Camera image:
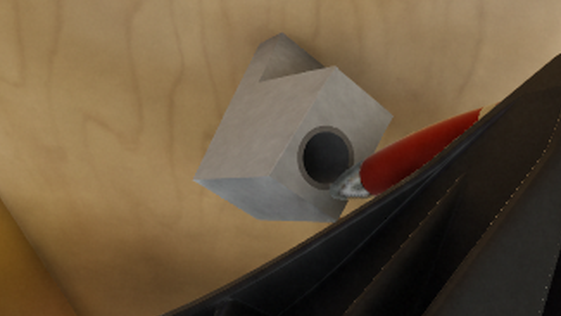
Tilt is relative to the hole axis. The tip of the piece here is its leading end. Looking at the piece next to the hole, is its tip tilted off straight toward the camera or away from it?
Its tip is tilted off toward the camera.

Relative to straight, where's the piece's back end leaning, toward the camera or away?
It's leaning away from the camera.

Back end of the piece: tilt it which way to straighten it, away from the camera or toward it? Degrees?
Toward the camera, 7°

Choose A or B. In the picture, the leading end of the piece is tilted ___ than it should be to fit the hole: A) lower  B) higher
A

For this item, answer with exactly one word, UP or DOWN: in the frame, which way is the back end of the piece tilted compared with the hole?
UP

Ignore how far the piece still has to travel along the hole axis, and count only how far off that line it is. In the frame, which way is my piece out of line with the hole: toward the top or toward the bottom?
bottom

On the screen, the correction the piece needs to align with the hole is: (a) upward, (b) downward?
(a) upward
